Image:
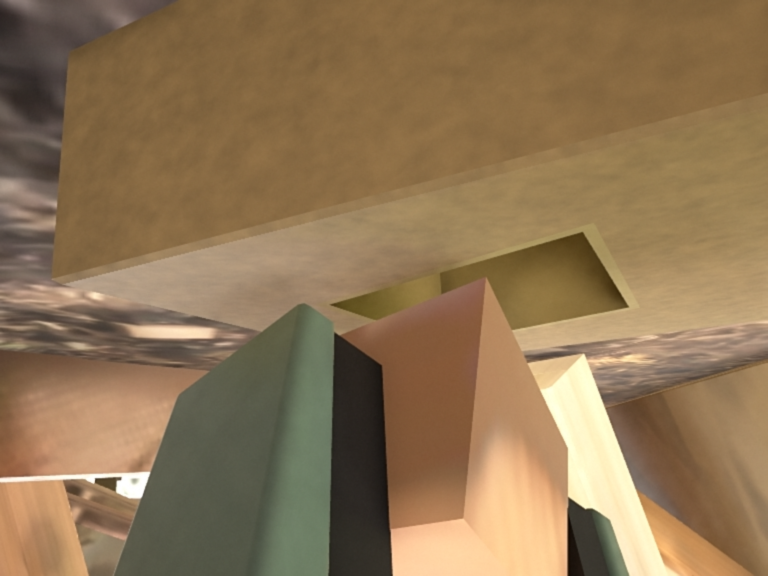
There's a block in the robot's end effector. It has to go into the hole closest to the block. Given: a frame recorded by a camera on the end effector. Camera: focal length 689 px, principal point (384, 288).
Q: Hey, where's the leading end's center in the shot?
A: (428, 403)

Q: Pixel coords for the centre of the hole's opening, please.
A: (493, 304)

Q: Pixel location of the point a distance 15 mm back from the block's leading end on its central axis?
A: (413, 508)

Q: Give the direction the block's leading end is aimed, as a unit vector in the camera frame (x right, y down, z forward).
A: [0.16, -0.77, 0.61]

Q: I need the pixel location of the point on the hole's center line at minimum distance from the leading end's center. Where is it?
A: (502, 400)

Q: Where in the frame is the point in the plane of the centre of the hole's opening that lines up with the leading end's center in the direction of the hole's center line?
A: (422, 305)

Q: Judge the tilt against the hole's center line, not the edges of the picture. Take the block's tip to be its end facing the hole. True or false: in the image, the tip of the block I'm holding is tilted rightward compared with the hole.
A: True

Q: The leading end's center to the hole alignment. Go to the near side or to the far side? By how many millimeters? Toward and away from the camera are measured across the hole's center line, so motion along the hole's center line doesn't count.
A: 2.6 mm to the far side

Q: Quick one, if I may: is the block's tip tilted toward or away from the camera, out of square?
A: Away

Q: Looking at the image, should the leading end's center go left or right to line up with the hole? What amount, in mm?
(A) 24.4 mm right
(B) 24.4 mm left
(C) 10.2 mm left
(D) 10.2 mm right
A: D

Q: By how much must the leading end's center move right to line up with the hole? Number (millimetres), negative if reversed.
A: +10.2
